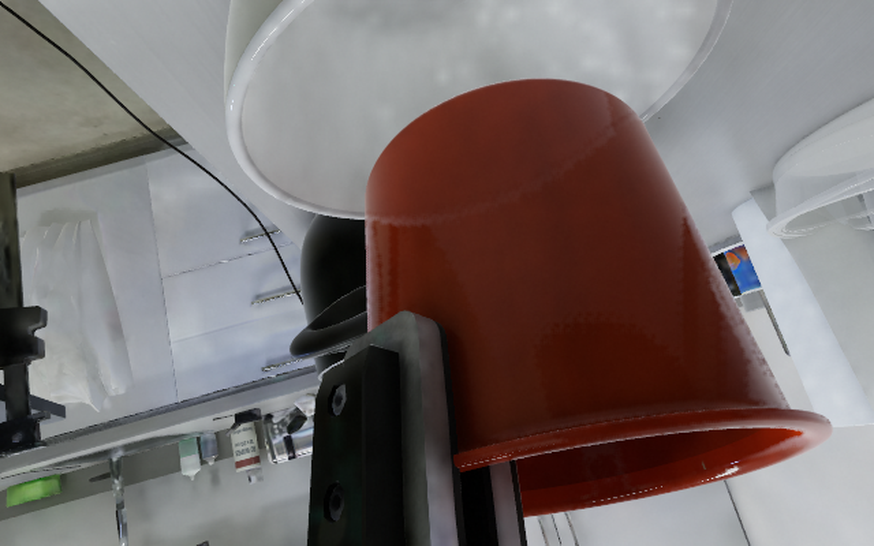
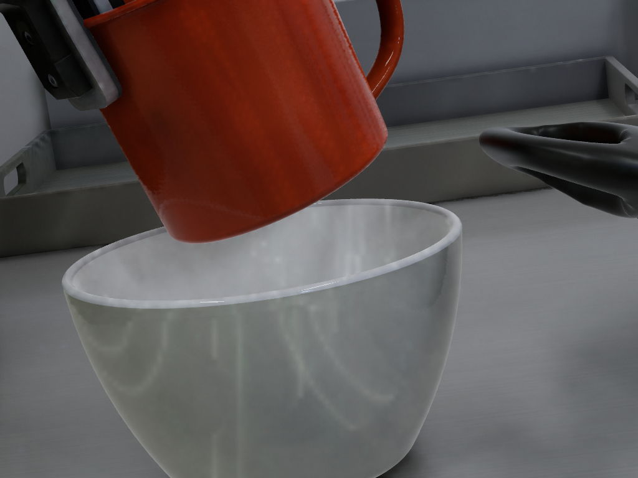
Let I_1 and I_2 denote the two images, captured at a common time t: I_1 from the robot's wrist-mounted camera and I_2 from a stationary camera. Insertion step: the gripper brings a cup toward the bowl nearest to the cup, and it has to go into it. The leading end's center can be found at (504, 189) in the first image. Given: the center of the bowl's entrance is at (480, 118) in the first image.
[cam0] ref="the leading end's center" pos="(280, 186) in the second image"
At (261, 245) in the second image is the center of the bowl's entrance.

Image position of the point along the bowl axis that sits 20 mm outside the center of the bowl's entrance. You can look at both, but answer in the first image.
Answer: (501, 183)
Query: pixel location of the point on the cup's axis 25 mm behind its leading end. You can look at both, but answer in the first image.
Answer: (522, 263)
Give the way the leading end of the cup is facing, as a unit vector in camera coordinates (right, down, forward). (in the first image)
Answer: [-0.12, -0.85, 0.52]
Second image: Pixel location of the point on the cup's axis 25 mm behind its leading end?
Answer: (247, 118)
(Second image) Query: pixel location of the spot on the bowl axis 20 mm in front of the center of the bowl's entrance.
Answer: (252, 185)
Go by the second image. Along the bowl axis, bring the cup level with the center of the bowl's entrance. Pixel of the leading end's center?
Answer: (288, 240)
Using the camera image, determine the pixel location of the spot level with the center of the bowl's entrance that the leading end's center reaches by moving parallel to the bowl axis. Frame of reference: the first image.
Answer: (486, 133)
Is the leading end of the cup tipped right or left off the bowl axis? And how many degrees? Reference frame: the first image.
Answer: 3.2 degrees right
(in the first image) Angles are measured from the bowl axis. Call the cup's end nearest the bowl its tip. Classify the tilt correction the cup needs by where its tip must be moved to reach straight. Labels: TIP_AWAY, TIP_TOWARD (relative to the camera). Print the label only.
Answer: TIP_TOWARD
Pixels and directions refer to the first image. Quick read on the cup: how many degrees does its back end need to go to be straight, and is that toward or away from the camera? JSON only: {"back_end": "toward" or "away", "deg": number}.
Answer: {"back_end": "away", "deg": 17.8}
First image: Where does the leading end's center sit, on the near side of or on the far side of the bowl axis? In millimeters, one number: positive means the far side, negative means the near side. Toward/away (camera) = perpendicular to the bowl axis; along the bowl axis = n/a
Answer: 9
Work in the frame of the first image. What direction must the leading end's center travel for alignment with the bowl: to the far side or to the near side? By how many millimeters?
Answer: 9 mm to the near side
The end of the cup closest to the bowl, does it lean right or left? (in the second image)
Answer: It leans right.
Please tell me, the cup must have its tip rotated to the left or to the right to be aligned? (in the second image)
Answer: To the left.
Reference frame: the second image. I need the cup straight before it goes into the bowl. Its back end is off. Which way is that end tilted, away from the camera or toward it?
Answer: Toward the camera.
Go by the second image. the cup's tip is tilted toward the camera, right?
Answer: no
